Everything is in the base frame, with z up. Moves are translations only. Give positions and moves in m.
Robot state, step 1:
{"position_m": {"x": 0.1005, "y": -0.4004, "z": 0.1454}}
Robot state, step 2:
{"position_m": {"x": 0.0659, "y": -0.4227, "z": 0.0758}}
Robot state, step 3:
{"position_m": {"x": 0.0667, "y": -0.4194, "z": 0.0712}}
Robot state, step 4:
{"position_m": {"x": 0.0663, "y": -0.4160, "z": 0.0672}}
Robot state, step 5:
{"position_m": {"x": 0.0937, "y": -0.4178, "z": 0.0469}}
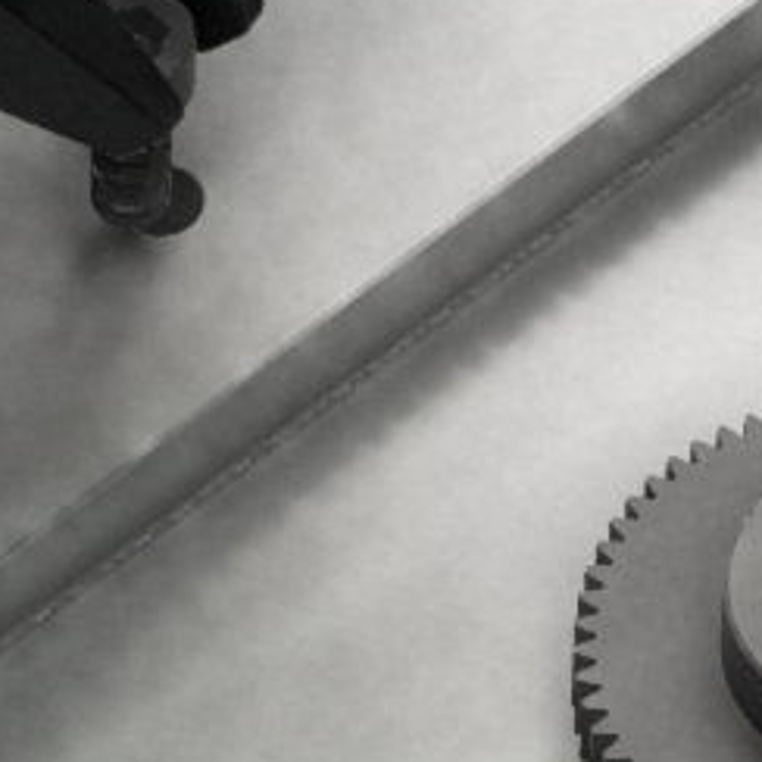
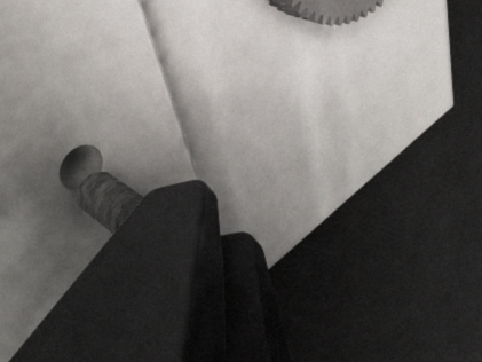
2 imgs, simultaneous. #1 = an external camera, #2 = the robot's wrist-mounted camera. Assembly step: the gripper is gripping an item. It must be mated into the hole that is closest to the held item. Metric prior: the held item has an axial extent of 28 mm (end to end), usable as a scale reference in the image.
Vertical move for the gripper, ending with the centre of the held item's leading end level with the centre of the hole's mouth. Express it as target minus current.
{"x": 0.0000, "y": 0.0000, "z": -0.0033}

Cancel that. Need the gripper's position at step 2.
{"x": 0.0659, "y": -0.4227, "z": 0.0758}
